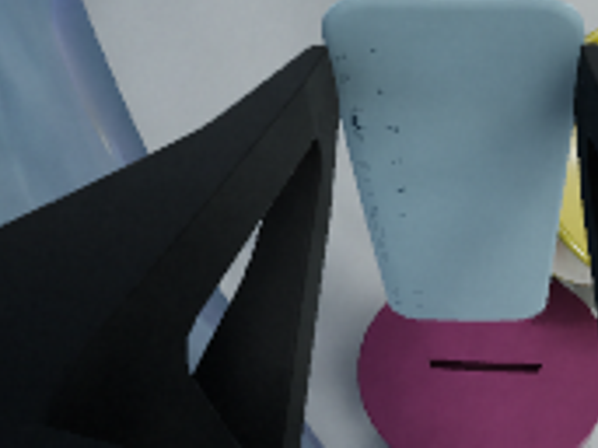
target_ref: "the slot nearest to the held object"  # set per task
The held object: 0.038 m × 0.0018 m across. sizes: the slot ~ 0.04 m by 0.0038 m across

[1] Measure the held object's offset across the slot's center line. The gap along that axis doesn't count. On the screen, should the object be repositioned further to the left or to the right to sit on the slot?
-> It should be repositioned further to the right.

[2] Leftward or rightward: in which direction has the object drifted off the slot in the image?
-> Leftward

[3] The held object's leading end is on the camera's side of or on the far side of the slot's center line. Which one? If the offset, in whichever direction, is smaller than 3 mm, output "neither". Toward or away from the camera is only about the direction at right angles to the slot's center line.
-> camera's side

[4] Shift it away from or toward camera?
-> Away

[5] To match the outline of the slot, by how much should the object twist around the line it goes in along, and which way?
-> Clockwise, 3.6°.

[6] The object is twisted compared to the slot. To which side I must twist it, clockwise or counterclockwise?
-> Clockwise
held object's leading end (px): (467, 319)
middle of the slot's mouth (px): (484, 366)
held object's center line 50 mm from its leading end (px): (462, 235)
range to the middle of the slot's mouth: 29.5 cm
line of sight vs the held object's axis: 20.8 degrees

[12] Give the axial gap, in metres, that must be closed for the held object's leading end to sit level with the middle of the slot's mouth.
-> Can't tell exactly from this far: roughly 0.083 to 0.114 m. A closer look would help.
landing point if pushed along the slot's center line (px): (478, 401)
